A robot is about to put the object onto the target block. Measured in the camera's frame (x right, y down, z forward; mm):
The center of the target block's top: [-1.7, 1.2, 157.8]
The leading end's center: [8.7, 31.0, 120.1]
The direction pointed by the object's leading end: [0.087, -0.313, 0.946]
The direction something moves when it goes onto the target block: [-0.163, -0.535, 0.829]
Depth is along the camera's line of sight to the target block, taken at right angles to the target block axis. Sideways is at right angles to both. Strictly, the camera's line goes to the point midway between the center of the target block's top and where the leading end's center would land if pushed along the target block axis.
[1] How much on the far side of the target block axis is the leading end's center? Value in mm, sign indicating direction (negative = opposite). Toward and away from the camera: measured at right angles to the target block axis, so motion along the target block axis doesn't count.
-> 5

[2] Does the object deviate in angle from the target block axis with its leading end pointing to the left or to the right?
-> right

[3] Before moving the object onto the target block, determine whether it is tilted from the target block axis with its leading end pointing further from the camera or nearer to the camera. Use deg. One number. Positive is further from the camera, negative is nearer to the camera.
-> 18

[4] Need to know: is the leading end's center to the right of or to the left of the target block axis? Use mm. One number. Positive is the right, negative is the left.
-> 1
